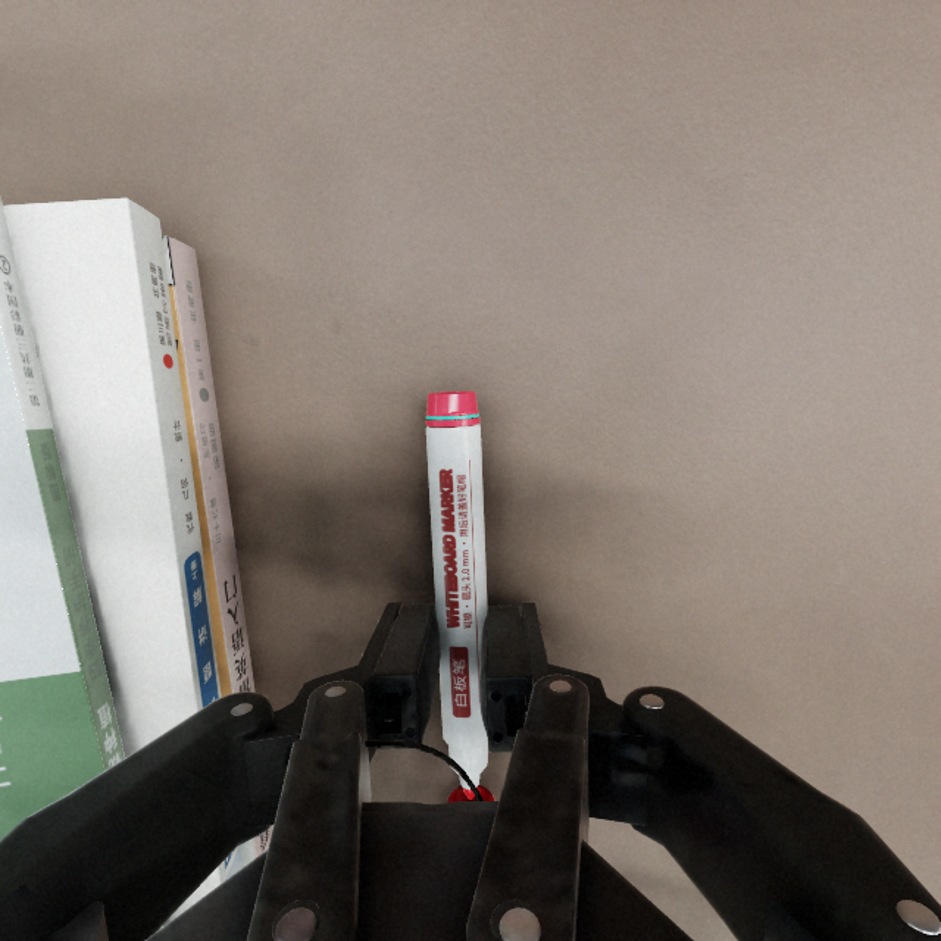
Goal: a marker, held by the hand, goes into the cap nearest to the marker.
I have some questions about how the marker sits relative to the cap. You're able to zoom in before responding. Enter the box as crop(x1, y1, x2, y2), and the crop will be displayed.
crop(380, 690, 530, 840)
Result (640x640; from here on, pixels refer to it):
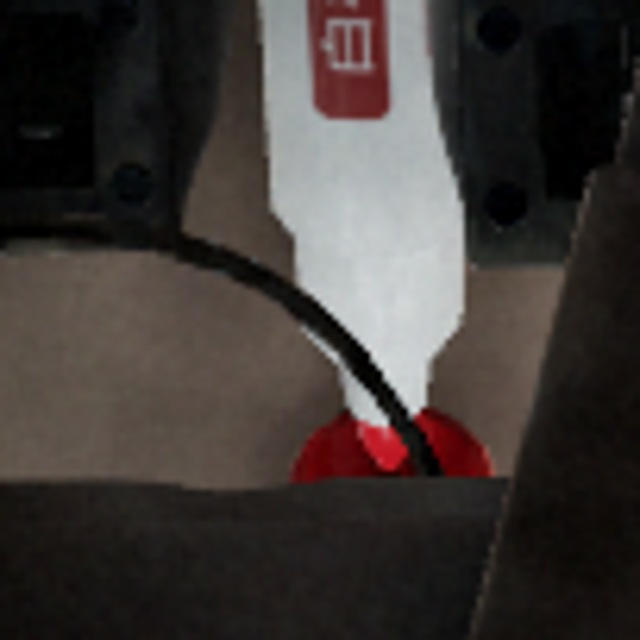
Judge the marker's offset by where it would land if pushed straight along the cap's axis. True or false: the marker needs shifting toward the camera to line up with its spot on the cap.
False
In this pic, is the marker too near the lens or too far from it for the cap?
Too near
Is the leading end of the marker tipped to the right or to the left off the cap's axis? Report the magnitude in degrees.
0°
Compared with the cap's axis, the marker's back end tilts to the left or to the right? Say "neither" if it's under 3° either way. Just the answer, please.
neither
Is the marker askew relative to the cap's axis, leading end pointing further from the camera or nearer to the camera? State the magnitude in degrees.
further, 1°
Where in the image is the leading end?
[389, 462]
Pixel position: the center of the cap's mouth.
[390, 474]
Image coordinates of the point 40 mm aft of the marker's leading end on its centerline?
[368, 5]
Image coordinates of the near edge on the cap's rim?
[393, 541]
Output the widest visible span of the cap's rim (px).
170 px
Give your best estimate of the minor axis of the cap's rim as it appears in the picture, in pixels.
127 px
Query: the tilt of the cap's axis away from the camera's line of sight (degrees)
50°
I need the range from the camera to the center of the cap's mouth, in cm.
22.0 cm
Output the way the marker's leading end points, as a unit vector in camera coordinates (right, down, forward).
[0.04, 0.98, 0.17]
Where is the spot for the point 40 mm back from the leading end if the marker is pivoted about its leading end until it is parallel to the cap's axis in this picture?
[366, 1]
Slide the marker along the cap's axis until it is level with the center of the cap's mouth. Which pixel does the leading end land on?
[390, 489]
